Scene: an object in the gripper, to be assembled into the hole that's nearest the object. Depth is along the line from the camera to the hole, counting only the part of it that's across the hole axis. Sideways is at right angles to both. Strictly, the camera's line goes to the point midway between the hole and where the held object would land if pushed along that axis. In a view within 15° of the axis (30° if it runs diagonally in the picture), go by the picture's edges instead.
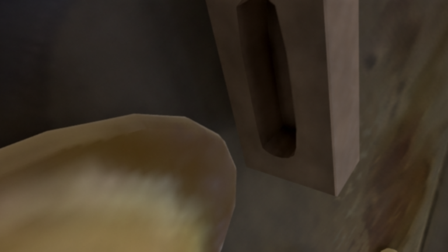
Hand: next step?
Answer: Tilt the object's rear end 11° to the near side, pivoting on its leading end. Shift the object 3.3 mm toward the top of the picture and 2.4 mm to the near side. Then guide it straight in.

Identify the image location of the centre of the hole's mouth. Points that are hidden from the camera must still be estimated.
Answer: (268, 88)

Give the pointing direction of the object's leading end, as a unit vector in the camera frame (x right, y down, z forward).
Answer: [0.66, -0.62, 0.43]

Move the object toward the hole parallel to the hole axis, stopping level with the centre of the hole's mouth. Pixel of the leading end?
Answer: (273, 103)

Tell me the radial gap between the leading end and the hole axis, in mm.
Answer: 4.1
